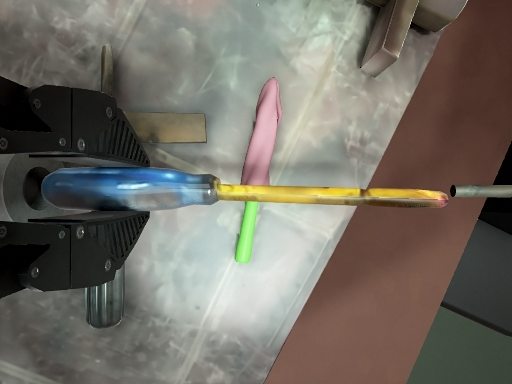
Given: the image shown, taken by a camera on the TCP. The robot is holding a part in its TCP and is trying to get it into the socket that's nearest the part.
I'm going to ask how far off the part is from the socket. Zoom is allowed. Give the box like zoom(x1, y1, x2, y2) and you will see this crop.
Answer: zoom(0, 80, 210, 290)
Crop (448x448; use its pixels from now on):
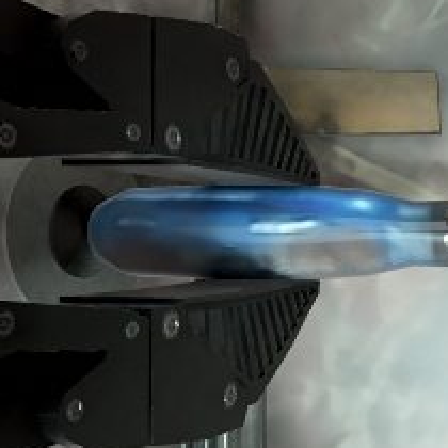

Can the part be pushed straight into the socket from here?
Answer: Not yet. Tilt the part's rear end 2° closer to the camera, pivoting on its leading end. Move the part 4 mm farther from the camera. Then push it straight in.
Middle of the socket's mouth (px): (84, 231)
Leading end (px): (103, 231)
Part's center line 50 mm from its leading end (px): (286, 234)
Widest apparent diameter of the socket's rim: 94 px
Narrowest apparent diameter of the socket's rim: 69 px
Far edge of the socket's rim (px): (117, 231)
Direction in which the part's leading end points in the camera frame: [-1.00, -0.02, 0.08]
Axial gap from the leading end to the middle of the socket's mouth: 9 mm
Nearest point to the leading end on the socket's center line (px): (114, 231)
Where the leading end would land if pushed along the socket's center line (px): (72, 231)
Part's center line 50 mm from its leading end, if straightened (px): (283, 233)
